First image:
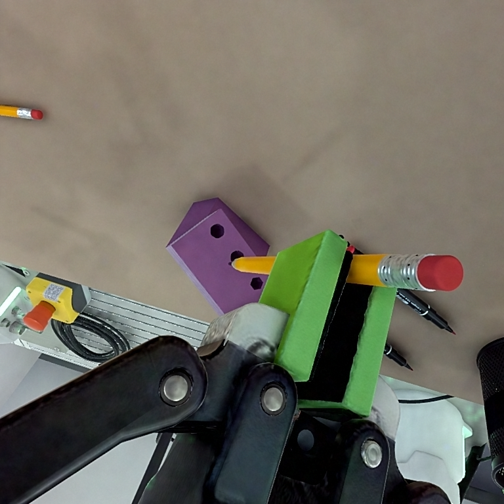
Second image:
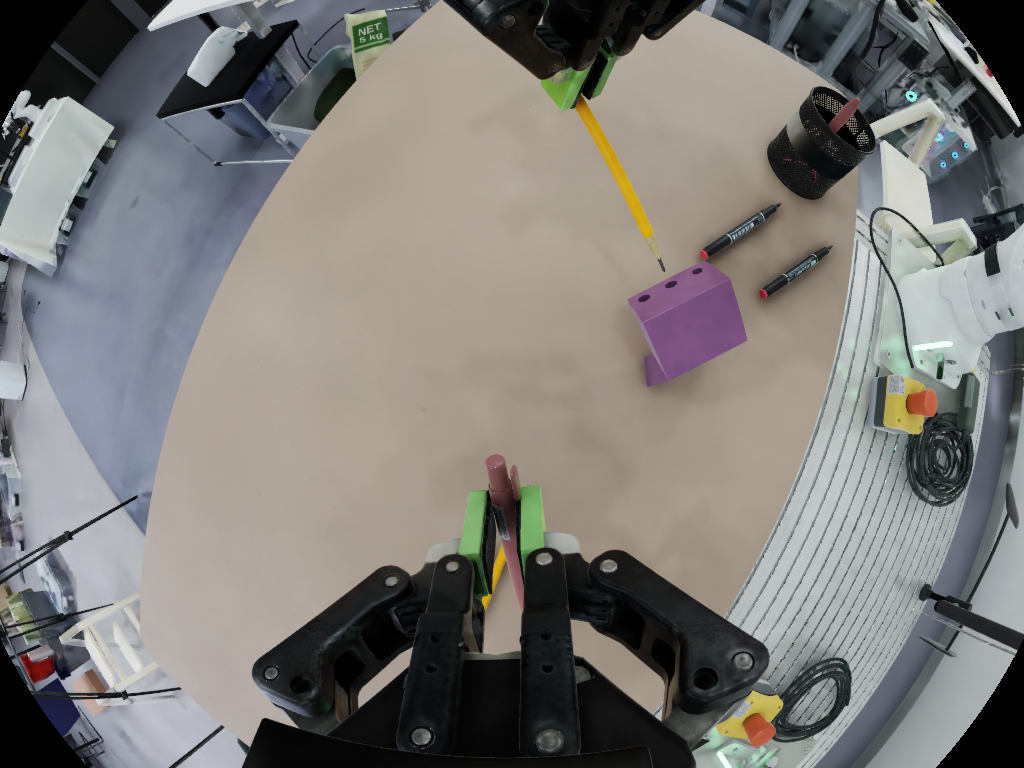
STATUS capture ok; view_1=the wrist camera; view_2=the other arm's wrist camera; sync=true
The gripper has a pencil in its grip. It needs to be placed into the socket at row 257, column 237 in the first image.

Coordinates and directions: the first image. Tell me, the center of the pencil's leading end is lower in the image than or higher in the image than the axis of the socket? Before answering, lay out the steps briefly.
Leading end at [229, 263], socket at [237, 257]
Gap along the axis ≈ 14.4 mm
Pushed straight in, it lands at [224, 263]
Its miss has a component of 5.9 px down in the image
Scale that way ≈ 1.62 px/mm
Offset = 5.9 / 1.62 = 3.6 mm
Answer: Lower
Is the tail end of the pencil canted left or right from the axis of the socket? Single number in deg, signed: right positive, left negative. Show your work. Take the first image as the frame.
Leading end at [229, 263]
50 mm back along its center line: [256, 264]
If it were straight, that would be at [254, 265]
The difference has a component of 2.4 px right
At about 2.1 px/mm, that's 2.4 / 2.1 = 1.1 mm
Its tail end leans asin(1.1 / 50) = 1° that way, so its leading end points left
Answer: 1
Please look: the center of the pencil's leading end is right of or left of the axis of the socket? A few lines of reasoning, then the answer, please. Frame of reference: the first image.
Leading end at [229, 263], socket at [237, 257]
Gap along the axis ≈ 14.4 mm
Pushed straight in, it lands at [224, 263]
Its miss has a component of 13.2 px left
Scale that way ≈ 1.58 px/mm
Offset = 13.2 / 1.58 = 8.4 mm
Answer: Left
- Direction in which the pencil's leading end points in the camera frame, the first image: [-0.30, 0.02, 0.95]
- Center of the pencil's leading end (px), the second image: [664, 271]
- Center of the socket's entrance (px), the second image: [670, 284]
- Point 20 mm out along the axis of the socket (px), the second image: [659, 258]
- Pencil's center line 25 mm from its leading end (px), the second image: [649, 236]
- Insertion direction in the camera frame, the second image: [0.53, 0.71, 0.47]
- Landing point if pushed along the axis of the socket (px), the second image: [672, 290]
